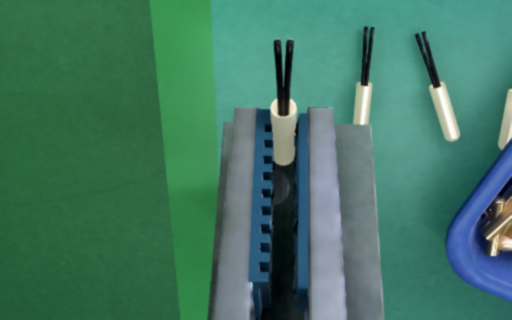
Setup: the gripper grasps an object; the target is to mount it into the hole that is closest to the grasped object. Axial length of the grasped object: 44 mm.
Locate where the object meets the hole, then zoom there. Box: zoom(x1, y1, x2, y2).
zoom(200, 70, 360, 230)
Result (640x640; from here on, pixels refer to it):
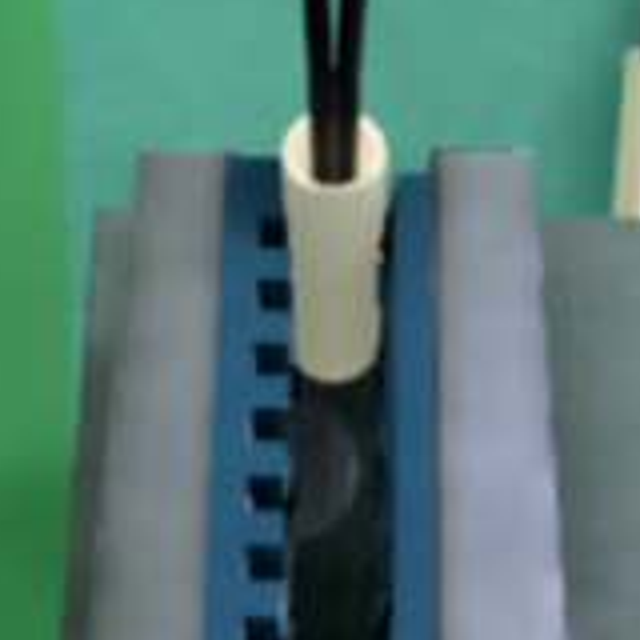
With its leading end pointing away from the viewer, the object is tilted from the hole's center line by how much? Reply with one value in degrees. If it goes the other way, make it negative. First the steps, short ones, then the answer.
If it were straight, the object would be seen about 29° from end-on
It's seen about 29° from end-on
Its rear end leans 29 - 29 = 0°
Final answer: 0
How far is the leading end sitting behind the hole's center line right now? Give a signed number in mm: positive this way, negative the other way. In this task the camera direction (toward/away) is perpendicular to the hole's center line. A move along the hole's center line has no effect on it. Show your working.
Leading end at (333, 352), hole at (277, 468)
Gap along the axis ≈ 12.7 mm
Pushed straight in, it lands at (331, 440)
Its miss has a component of 28.3 px away from the viewer
Scale that way ≈ 13.03 px/mm
Offset = 28.3 / 13.03 = 2.2 mm
Final answer: 2.2
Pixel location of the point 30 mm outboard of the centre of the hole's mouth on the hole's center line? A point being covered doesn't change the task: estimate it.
(271, 240)
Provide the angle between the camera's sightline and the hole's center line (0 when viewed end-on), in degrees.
26
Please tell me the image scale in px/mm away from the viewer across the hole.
13.1
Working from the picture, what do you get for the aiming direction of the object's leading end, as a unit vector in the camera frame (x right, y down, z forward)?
[0.04, 0.49, 0.87]
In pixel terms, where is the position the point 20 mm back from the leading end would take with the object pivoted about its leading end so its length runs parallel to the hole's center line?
(337, 181)
